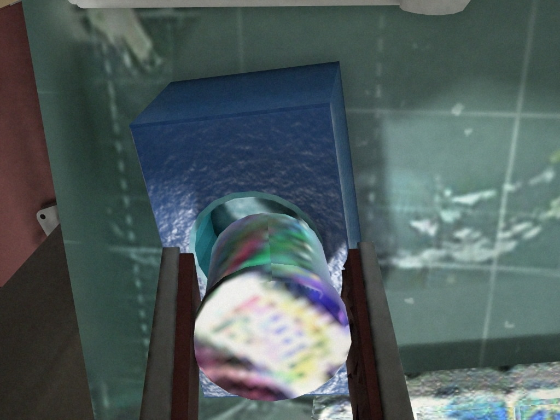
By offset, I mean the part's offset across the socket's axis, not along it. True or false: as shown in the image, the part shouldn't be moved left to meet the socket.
False

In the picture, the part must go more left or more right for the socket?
More left

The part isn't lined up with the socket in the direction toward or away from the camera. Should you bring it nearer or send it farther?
Farther

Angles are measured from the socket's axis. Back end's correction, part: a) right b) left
b

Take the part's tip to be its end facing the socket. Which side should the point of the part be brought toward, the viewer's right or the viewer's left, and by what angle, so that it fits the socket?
The viewer's right, 12°

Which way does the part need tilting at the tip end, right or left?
Right
